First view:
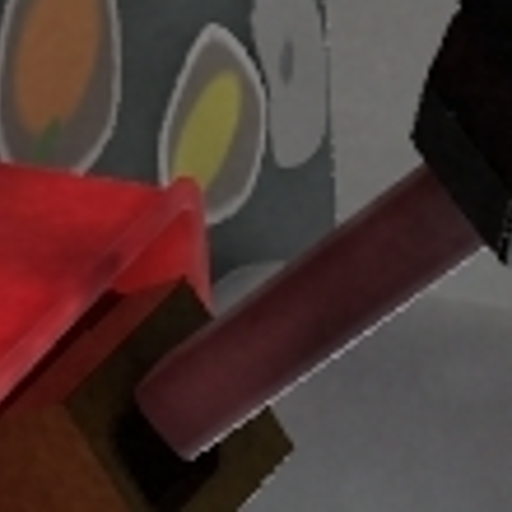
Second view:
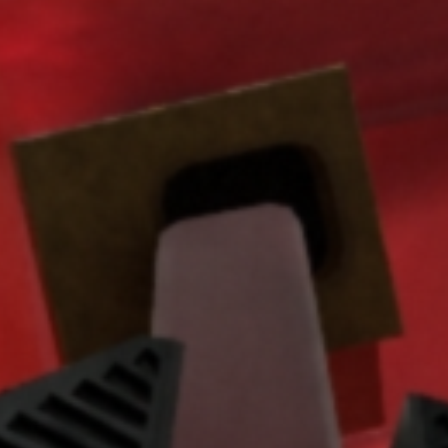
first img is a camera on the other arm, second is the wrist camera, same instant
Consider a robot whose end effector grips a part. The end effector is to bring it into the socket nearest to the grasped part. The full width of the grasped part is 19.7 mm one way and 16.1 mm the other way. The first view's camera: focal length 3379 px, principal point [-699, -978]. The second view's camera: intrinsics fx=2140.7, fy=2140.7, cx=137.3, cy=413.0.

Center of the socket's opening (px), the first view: [167, 446]
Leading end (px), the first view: [178, 406]
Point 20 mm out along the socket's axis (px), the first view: [238, 428]
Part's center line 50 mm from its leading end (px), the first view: [346, 283]
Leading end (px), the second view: [235, 268]
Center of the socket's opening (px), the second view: [253, 224]
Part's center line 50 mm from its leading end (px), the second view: [242, 391]
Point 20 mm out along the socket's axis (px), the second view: [278, 226]
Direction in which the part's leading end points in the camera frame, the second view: [0.03, -0.34, 0.94]
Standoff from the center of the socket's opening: 4.1 mm
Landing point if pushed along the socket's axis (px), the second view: [230, 267]
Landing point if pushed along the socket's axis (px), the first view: [164, 410]
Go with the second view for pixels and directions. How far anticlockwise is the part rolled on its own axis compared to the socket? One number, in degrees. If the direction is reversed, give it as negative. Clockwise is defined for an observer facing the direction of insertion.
-1
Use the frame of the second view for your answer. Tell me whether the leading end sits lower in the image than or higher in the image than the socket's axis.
Lower
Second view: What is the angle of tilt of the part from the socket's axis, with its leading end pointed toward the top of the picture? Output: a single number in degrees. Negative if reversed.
+14
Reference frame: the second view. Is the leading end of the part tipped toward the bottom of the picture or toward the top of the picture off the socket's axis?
Up
